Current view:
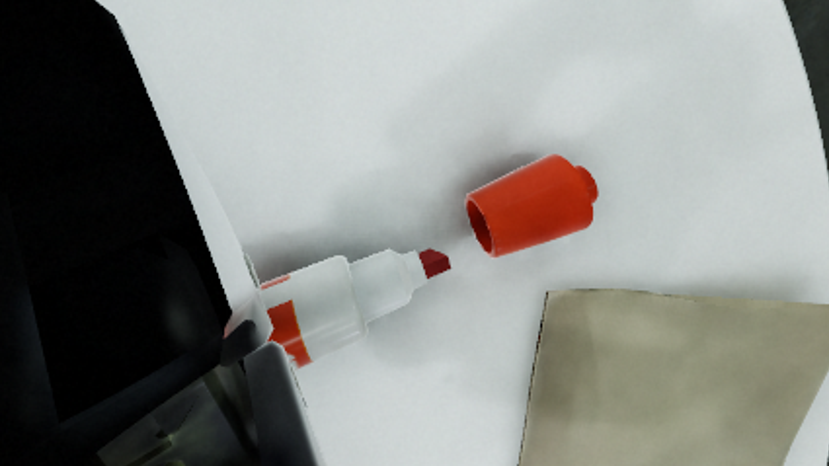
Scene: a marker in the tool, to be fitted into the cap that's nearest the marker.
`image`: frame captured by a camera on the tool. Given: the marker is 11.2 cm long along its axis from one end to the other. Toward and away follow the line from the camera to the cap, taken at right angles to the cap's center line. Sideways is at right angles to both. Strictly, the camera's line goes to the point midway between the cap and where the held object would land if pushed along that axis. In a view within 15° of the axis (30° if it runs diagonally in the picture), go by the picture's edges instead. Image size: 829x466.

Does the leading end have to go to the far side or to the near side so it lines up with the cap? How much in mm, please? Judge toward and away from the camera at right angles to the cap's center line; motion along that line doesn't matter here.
2.2 mm to the far side

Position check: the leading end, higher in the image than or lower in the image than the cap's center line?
lower

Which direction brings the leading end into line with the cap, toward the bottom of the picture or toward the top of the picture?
up
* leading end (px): (447, 258)
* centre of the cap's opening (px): (479, 226)
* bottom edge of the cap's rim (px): (490, 252)
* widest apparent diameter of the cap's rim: 57 px
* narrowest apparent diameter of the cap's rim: 15 px
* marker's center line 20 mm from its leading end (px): (356, 296)
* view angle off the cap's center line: 74°

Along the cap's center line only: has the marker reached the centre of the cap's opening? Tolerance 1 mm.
no
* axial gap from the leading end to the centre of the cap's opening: 9.9 mm
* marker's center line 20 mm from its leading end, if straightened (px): (356, 296)
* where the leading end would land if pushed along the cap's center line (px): (488, 241)
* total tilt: 1°
